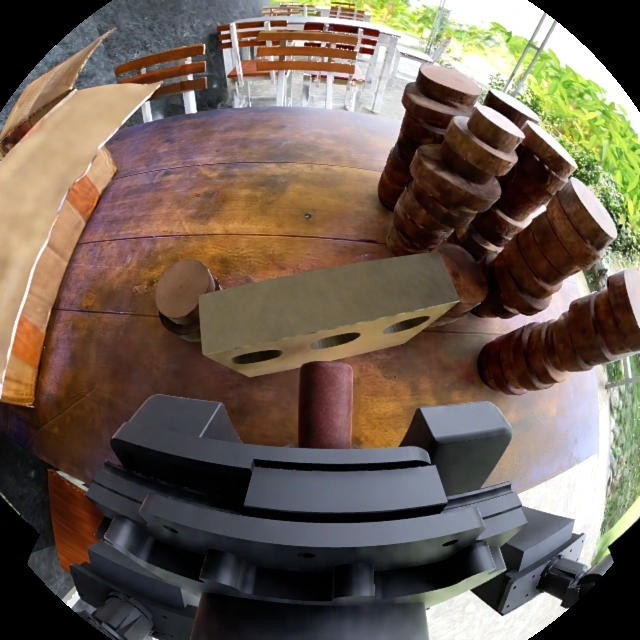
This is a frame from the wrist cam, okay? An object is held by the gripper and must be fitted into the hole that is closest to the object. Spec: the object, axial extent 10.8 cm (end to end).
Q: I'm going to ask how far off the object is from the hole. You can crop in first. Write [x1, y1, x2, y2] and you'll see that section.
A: [200, 300, 390, 490]
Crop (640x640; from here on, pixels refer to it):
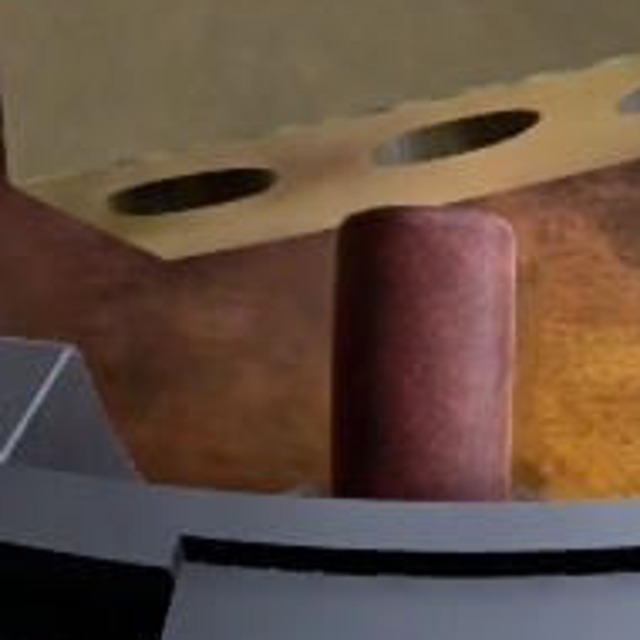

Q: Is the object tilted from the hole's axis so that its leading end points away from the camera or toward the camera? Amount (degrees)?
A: Away, 1°

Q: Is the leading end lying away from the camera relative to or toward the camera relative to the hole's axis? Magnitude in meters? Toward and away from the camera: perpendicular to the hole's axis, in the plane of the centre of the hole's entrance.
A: Hard to tell from this view: somewhere between 0.018 m toward and 0.005 m toward. I'd look again from closer, or from another side.

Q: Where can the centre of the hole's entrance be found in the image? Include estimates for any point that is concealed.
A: (453, 139)

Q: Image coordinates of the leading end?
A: (424, 213)

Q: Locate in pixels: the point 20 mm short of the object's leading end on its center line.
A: (421, 324)

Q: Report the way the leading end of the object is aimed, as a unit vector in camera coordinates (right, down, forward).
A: [0.02, -0.95, 0.31]

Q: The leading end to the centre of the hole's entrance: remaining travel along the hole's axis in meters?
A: 0.014 m

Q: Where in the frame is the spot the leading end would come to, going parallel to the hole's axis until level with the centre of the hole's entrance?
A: (407, 140)

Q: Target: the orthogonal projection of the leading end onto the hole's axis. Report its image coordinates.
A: (470, 209)

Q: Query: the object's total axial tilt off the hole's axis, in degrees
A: 14°
